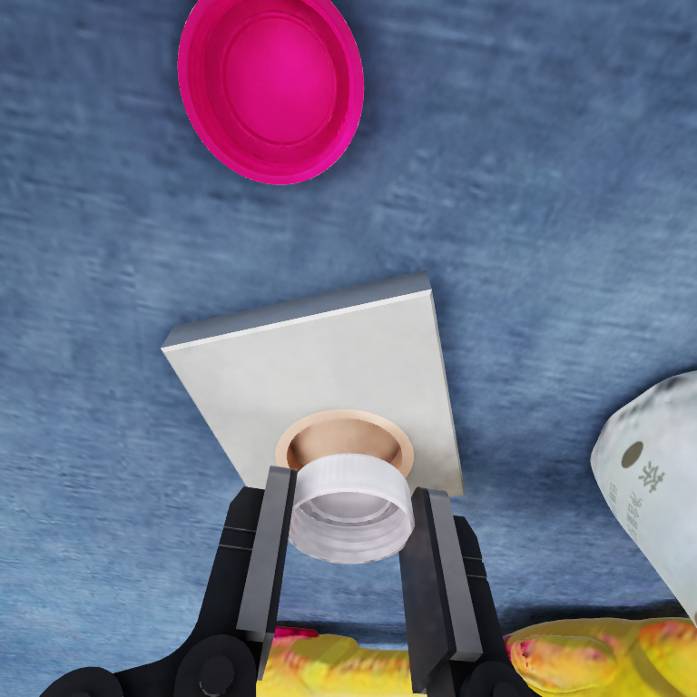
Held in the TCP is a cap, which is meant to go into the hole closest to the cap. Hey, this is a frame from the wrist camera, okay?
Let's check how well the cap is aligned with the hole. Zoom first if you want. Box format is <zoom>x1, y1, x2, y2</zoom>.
<zoom>210, 290, 470, 550</zoom>
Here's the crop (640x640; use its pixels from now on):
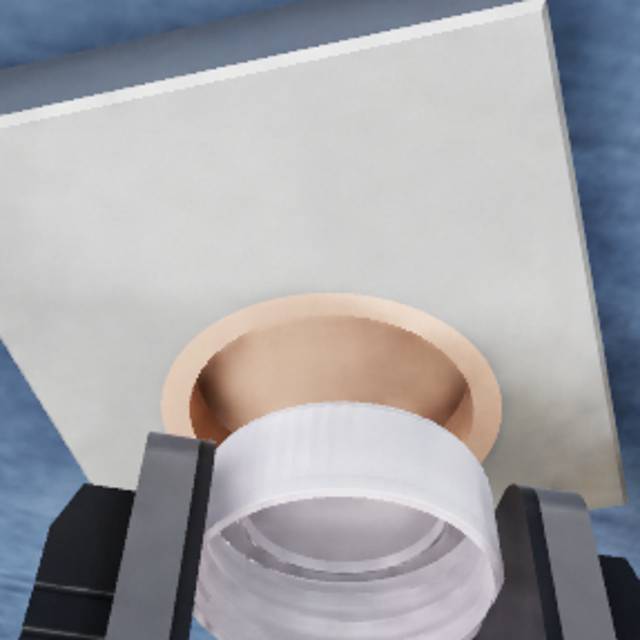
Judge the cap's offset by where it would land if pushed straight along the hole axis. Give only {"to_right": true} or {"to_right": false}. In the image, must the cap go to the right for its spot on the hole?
{"to_right": false}
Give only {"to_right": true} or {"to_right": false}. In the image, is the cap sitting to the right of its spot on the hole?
{"to_right": true}
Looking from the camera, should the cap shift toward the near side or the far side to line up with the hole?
Far side
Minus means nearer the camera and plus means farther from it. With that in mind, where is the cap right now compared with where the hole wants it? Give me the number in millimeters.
-9.0 mm
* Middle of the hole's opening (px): (331, 417)
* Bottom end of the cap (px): (343, 494)
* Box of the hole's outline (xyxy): [190, 315, 473, 505]
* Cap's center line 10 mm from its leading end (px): (342, 577)
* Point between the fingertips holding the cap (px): (346, 567)
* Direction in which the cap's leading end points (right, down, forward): [0.01, -0.59, 0.81]
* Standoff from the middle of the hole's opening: 18.1 mm
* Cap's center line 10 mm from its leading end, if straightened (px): (343, 577)
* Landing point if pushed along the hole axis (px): (344, 368)
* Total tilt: 0°
